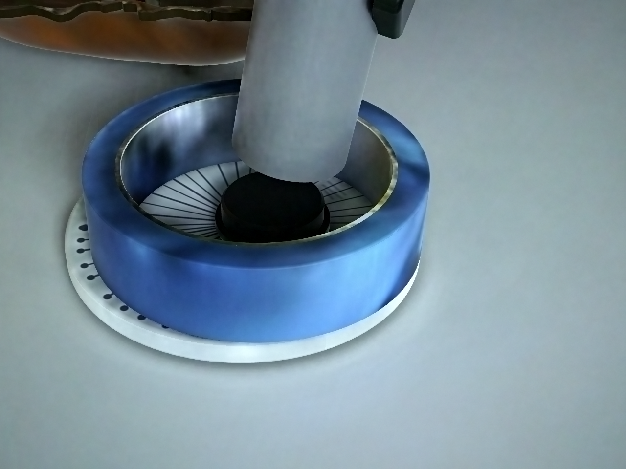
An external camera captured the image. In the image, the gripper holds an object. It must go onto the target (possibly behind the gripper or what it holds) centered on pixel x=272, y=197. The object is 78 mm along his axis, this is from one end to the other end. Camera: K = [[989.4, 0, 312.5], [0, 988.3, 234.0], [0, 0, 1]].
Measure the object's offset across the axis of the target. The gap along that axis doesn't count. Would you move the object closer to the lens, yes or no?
No

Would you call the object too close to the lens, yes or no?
Yes

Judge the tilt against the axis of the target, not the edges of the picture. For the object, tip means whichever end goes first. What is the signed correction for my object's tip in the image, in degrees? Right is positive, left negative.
9°

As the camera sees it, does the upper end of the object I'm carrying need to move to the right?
No

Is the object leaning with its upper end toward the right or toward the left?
Its upper end is leaning toward the right.

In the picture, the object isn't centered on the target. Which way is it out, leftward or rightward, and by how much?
Rightward, 4.4 mm

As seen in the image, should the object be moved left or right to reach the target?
Left

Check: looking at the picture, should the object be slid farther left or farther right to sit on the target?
Farther left
